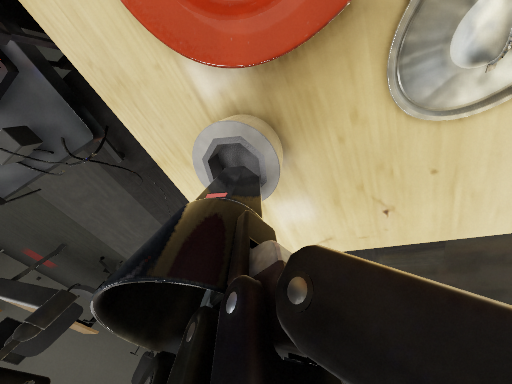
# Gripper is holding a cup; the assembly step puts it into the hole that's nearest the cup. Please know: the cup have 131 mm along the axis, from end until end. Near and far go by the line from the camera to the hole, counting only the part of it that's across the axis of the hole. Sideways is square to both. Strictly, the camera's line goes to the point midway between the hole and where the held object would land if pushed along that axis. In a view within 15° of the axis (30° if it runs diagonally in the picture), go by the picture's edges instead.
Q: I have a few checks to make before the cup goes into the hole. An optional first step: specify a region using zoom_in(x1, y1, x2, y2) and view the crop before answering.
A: zoom_in(60, 40, 330, 310)
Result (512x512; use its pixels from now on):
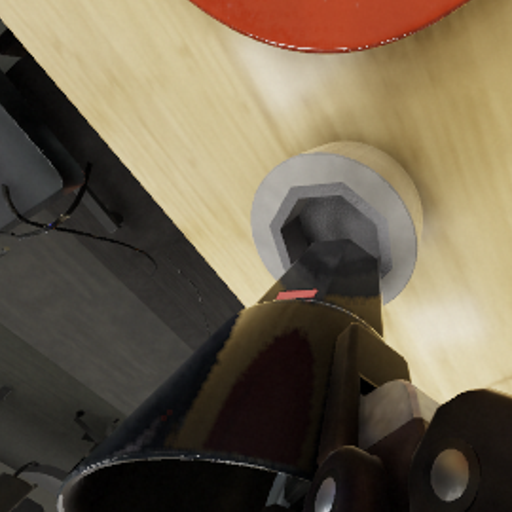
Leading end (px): [339, 278]
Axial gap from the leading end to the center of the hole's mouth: 5.3 mm
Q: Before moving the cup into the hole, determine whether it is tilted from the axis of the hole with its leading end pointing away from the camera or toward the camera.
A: Away
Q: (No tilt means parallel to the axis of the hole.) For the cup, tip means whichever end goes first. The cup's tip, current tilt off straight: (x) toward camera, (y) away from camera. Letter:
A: y
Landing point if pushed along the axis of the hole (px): [342, 274]
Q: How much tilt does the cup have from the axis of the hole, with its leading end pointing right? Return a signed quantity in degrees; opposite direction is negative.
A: -5
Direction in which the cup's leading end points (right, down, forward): [0.06, -0.49, 0.87]
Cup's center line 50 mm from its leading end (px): [322, 328]
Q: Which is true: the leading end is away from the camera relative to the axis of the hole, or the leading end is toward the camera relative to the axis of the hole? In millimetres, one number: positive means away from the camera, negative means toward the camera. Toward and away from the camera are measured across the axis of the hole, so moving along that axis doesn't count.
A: 12.1
